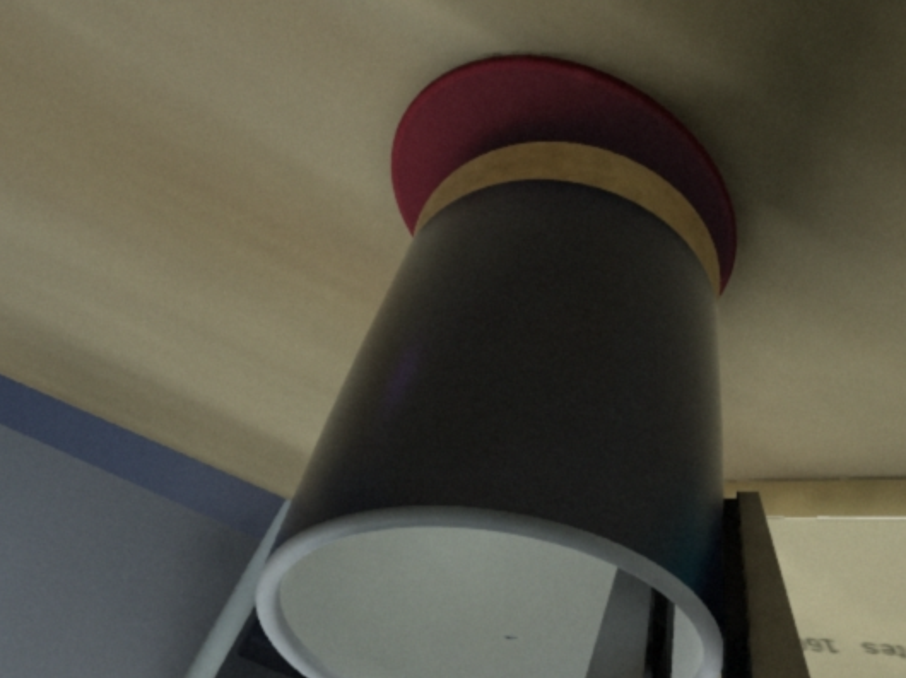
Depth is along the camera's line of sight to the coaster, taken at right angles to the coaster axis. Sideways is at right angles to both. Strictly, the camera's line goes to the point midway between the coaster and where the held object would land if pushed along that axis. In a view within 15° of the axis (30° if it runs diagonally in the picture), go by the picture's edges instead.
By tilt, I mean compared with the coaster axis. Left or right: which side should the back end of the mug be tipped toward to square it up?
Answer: Left
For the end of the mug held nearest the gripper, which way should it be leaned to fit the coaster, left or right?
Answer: left
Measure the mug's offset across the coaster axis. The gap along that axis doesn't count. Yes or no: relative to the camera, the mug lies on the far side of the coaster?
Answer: Yes
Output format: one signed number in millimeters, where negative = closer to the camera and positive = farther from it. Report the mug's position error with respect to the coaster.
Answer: 4.0
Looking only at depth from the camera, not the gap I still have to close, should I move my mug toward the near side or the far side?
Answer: Toward the near side.
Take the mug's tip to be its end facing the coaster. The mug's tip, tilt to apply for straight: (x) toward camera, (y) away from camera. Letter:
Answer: x
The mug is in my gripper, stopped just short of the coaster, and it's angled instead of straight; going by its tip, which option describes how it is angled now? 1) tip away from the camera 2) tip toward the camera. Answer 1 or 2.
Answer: 1
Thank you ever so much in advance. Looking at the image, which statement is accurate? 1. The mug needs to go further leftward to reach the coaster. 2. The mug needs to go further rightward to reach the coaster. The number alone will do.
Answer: 1
